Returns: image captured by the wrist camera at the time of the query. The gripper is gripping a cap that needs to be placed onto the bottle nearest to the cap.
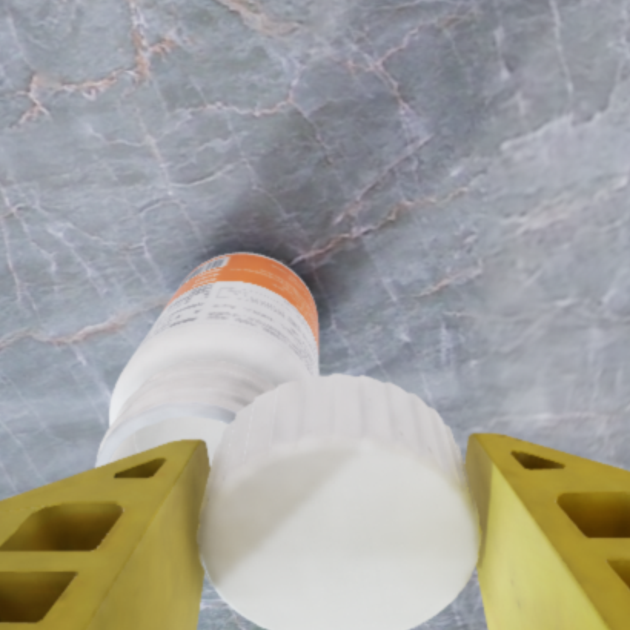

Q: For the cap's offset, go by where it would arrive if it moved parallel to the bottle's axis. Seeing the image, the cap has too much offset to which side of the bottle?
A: The right
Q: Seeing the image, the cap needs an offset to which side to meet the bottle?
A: The left
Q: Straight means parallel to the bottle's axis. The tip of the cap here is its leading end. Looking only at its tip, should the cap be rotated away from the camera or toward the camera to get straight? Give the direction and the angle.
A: Away from the camera, 4°
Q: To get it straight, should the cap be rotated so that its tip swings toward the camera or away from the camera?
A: Away from the camera
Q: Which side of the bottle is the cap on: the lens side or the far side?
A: the lens side
